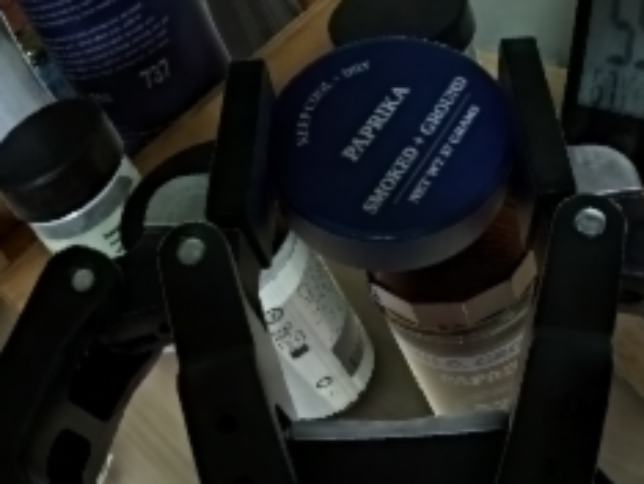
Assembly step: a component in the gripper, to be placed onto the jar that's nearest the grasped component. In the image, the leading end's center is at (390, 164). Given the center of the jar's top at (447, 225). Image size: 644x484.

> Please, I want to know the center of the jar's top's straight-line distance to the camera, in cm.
15.9 cm

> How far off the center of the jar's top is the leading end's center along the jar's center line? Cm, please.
2.43 cm

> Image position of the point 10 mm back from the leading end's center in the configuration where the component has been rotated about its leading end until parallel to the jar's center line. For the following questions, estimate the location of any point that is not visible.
(377, 130)

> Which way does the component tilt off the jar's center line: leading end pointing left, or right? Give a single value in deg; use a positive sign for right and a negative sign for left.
-8.8

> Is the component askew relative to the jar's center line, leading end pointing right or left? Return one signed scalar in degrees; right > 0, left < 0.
-8.8

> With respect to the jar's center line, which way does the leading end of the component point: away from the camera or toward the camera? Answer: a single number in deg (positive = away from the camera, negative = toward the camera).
13.5

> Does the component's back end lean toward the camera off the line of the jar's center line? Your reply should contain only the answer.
yes

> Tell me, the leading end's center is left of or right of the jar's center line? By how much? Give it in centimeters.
left, 0.70 cm

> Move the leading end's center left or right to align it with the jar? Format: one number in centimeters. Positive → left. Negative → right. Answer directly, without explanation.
-0.70
